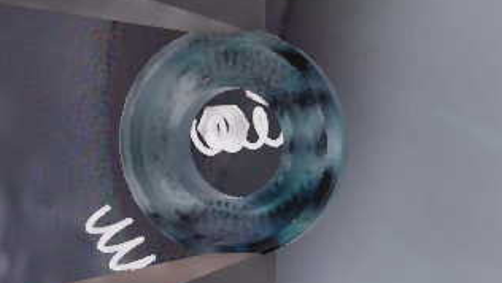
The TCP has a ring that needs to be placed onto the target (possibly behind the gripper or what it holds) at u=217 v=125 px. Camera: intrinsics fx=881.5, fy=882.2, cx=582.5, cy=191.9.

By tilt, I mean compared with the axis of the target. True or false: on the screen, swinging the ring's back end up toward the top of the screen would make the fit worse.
True

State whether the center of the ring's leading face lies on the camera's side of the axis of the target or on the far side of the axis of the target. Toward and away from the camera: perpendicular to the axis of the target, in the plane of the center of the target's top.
camera's side

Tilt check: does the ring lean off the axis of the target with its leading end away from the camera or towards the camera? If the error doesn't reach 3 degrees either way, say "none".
none
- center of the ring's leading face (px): [241, 143]
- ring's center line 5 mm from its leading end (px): [229, 143]
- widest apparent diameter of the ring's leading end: 223 px
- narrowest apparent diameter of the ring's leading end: 211 px
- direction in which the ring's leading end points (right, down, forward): [0.10, -0.05, 0.99]
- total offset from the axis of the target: 9.2 mm
